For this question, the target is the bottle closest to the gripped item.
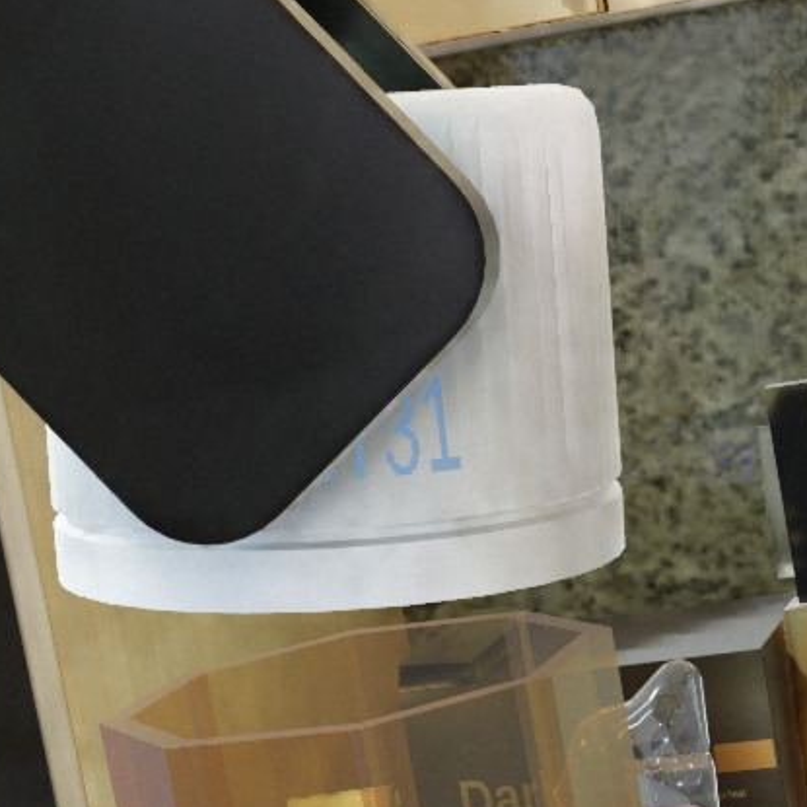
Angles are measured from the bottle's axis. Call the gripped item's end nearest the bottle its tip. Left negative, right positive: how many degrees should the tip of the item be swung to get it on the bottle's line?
6°
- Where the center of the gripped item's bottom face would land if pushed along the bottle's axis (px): [358, 642]
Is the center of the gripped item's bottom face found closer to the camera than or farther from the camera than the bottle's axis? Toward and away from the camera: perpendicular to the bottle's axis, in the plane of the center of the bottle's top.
Farther
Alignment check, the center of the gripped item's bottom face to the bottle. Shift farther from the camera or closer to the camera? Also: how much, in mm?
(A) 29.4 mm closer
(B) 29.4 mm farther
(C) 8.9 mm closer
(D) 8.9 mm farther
C
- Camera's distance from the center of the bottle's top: 14.7 cm
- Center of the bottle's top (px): [355, 673]
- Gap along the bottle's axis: 4.7 mm
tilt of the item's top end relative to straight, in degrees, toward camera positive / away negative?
+2°
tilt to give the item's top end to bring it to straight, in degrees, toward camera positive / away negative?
-2°
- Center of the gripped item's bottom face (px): [342, 559]
